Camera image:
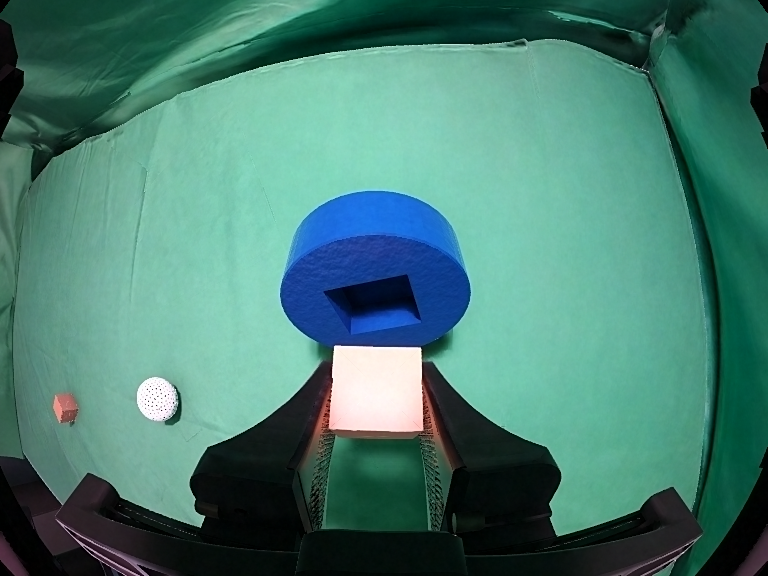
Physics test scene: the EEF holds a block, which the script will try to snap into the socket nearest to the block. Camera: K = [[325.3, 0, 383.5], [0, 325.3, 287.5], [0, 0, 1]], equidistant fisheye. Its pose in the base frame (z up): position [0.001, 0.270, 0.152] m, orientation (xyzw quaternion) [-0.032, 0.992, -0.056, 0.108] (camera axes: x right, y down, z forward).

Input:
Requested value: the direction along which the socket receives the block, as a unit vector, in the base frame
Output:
[0.21, -0.81, -0.54]
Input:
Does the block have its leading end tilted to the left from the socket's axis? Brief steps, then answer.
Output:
Leading end at (377, 360)
20 mm back along its center line: (376, 410)
If it were straight, that would be at (378, 408)
The difference has a component of 2.1 px to the left
At about 2.74 px/mm, that's 2.1 / 2.74 = 0.8 mm
Its tail end leans asin(0.8 / 20) = 2° that way, so its leading end points to the right
So: No
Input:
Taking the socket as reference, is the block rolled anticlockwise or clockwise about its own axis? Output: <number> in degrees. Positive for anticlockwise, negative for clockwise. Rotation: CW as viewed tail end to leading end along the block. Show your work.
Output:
Across its leading end, its midline runs from (338, 358) to (416, 360)
Matched to the socket, that would run from (340, 362) to (416, 357)
So it's rolled about 16° clockwise
So: -16
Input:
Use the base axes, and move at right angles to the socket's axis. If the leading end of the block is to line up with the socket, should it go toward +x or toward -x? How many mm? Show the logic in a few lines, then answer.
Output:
Move to the right ≈ -0.4 mm, along [-0.97, -0.09, -0.23]
Move away from the viewer ≈ 3.2 mm, along [0.14, 0.57, -0.81]
x: -0.4 × -0.97 + 3.2 × 0.14 = 0.8 mm
So: +x, 0.8 mm
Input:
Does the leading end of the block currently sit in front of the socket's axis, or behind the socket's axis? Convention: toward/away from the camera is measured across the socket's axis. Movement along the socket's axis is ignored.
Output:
In front
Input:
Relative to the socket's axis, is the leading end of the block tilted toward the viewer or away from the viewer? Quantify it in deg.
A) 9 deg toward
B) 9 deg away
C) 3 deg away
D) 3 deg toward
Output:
A
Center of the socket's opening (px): (375, 308)
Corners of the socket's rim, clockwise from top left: (322, 291), (407, 274), (422, 322), (350, 334)
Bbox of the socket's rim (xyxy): [322, 274, 422, 334]
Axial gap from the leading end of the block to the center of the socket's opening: 28.2 mm
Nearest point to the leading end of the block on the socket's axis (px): (376, 363)
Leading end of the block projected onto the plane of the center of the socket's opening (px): (376, 303)
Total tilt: 10 deg
